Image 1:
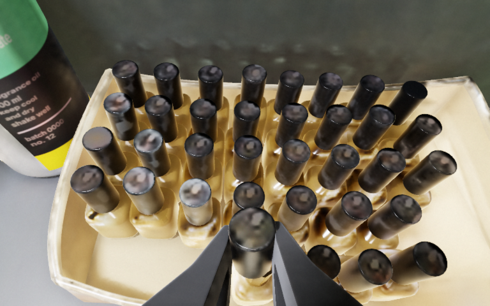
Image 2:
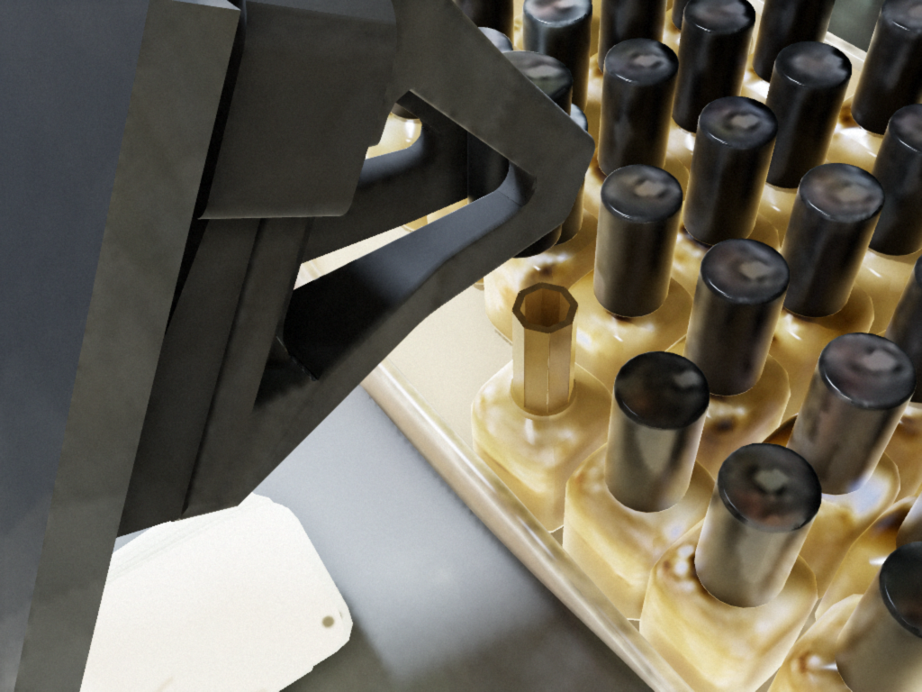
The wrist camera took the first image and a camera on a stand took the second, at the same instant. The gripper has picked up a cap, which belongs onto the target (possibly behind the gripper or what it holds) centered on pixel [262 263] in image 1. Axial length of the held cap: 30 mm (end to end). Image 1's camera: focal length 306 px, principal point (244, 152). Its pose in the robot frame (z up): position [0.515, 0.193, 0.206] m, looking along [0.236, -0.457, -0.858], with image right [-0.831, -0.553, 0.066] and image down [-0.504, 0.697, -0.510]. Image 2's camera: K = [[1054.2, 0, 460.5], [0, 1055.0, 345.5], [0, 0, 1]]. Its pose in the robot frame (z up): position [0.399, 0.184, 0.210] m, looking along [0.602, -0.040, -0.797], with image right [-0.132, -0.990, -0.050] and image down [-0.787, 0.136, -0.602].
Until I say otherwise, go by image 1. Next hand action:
Tilt the cap's top 5° to the right and 8° toward the bottom of the picture, pivoting on its leading end. Shift the cap 6.1 mm to the right and 1.6 mm toward the top of the picture. Then push it straight on.
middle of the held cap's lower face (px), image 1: (252, 259)
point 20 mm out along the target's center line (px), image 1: (268, 253)
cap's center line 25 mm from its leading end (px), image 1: (252, 233)
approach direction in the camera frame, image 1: [-0.07, 0.51, 0.86]
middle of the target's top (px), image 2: (545, 307)
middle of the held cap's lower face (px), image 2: (514, 231)
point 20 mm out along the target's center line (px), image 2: (546, 230)
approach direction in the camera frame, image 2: [0.05, 0.60, 0.80]
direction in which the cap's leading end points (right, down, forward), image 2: [0.00, 0.72, 0.70]
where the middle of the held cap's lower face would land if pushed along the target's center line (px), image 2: (515, 293)
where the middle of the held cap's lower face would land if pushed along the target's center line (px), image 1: (249, 267)
